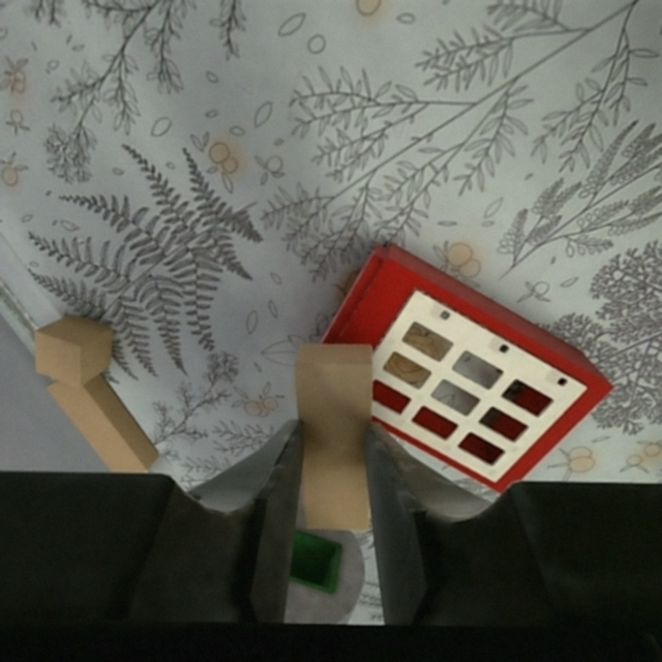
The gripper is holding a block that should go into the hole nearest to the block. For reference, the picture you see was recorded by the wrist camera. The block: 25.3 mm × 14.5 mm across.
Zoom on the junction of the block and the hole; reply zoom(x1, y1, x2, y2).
zoom(150, 252, 560, 662)
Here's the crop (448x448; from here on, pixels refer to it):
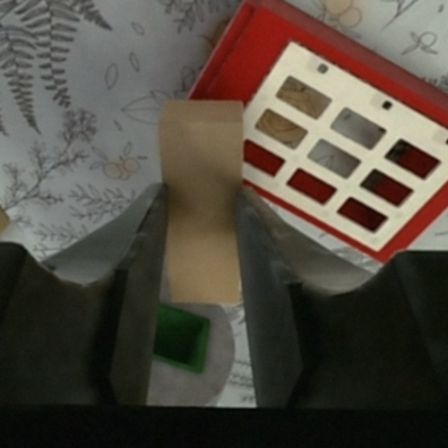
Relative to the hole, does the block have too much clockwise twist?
No.
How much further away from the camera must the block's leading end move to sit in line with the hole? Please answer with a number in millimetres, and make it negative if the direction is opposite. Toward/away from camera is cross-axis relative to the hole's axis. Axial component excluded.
-11.4
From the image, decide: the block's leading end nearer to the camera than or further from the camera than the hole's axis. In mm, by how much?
Further, 11.4 mm
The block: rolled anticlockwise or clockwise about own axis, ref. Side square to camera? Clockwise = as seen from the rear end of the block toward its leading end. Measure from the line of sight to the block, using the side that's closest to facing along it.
Clockwise
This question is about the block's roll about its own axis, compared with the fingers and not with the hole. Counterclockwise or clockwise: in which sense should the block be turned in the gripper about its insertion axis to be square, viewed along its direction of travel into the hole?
Counterclockwise
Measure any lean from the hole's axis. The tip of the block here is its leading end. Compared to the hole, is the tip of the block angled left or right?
Right.
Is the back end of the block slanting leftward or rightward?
It slants leftward.
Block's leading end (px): [205, 287]
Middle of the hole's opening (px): [160, 330]
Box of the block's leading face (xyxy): [169, 271, 239, 306]
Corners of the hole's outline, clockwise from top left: [129, 297], [203, 320], [195, 367], [113, 341]
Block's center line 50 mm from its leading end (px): [203, 177]
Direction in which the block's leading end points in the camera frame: [0.02, 0.91, 0.42]
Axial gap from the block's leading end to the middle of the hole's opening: 15.6 mm
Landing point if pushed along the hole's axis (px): [195, 316]
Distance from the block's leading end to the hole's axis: 15.6 mm
